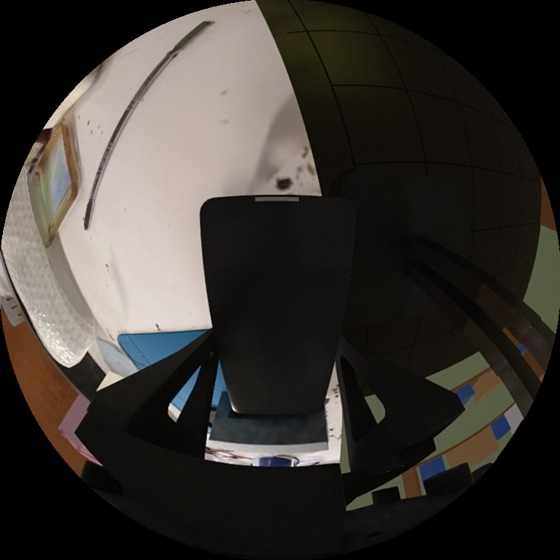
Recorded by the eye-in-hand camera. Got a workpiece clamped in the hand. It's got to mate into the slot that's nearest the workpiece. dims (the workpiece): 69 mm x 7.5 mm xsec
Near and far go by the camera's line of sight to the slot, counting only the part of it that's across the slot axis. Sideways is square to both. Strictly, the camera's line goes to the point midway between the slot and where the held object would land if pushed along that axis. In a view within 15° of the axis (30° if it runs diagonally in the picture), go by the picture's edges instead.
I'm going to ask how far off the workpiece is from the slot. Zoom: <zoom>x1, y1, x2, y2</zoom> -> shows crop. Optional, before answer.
<zoom>60, 190, 390, 520</zoom>
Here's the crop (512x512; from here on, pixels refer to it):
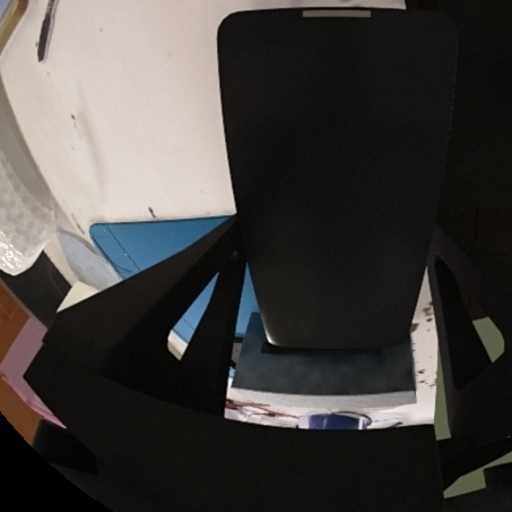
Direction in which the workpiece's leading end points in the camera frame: [0.00, 0.94, 0.33]
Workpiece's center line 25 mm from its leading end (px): [337, 315]
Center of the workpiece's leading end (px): [337, 343]
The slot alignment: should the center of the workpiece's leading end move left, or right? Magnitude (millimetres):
9.8 mm left
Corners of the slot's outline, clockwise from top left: [263, 341], [382, 338], [383, 351], [260, 353]
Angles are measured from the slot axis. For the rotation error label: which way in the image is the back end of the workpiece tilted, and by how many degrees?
Right, 15°
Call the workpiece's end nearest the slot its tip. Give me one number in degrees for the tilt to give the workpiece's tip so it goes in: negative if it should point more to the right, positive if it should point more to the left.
-15°
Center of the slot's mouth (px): [318, 348]
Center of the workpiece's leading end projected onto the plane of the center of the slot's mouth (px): [342, 350]
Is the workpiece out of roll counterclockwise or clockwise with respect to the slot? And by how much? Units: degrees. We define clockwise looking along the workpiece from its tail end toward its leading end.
4° counterclockwise
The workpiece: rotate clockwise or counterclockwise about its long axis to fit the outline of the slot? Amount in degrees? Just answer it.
4° clockwise
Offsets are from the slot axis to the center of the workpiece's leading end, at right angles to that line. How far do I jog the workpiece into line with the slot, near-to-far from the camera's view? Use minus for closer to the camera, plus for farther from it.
+8.9 mm
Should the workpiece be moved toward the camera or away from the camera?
away from the camera
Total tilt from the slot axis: 15°
